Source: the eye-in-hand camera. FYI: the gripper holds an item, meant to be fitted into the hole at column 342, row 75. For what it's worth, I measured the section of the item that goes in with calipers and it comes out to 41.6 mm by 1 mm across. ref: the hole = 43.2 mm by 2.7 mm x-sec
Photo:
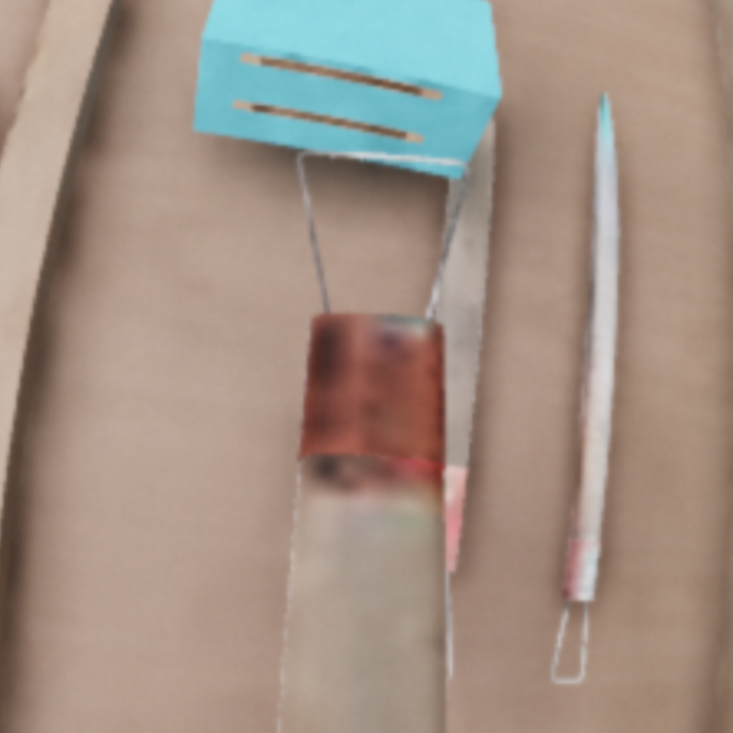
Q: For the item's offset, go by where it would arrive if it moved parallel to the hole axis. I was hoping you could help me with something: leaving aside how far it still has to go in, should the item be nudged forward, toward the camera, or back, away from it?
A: forward

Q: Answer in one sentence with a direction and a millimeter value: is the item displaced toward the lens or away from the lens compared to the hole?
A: It is displaced 3.6 mm away from the lens.

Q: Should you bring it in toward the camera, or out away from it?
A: In toward the camera

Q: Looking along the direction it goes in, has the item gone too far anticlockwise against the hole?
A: Yes

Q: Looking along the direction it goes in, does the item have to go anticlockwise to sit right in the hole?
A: No

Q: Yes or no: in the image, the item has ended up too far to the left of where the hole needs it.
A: No
